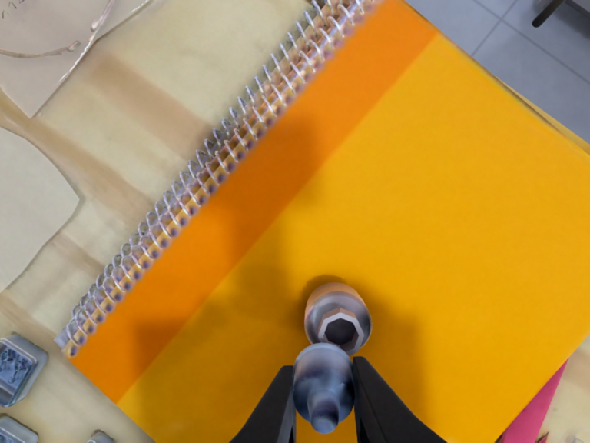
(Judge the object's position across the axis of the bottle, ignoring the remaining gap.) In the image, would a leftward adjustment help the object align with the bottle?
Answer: No

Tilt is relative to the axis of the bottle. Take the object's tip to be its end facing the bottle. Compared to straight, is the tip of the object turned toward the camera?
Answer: Yes

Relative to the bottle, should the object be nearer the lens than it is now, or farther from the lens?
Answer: Nearer

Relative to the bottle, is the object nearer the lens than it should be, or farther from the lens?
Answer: Farther
